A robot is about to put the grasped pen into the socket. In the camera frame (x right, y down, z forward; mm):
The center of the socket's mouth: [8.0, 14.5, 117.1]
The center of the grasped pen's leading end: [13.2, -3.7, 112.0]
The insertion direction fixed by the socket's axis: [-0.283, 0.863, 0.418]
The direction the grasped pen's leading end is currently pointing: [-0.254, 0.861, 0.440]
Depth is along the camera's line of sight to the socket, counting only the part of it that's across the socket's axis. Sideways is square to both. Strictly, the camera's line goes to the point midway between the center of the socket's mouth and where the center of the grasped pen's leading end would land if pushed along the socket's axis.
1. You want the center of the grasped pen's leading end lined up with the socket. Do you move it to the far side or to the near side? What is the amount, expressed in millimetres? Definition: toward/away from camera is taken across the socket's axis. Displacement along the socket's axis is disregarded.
Near side, 3.1 mm
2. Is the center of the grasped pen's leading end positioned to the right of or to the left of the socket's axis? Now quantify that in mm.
Left, 1.1 mm
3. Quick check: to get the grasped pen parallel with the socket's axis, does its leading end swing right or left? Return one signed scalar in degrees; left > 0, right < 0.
1.3
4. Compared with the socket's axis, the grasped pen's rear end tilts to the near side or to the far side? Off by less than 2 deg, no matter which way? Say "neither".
neither
